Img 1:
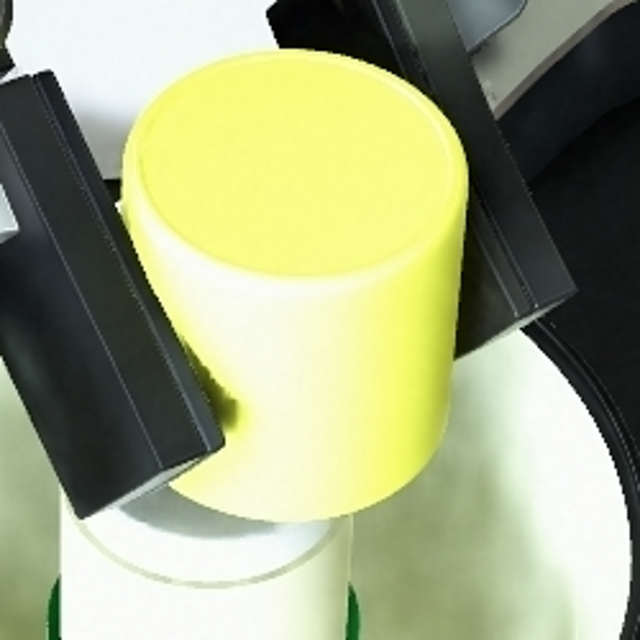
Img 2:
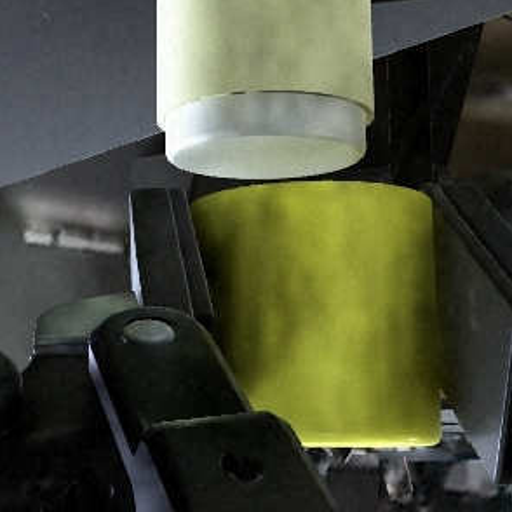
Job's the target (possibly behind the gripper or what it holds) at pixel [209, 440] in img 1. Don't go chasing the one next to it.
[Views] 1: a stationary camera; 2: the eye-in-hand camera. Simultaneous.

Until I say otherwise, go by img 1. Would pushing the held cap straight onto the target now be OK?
Not yet. Move the held cap 7 mm left. Then push it straight on.
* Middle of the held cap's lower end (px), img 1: [282, 397]
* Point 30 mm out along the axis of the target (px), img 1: [214, 208]
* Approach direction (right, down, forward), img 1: [-0.05, 0.68, 0.73]
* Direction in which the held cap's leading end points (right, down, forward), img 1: [-0.07, 0.68, 0.73]
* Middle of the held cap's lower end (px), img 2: [308, 205]
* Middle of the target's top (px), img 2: [264, 159]
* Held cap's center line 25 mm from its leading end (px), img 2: [314, 405]
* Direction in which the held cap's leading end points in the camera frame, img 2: [0.01, -0.98, 0.20]
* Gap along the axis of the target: 5 mm
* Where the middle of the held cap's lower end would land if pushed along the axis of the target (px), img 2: [307, 165]
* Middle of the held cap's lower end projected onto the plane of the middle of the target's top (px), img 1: [281, 435]
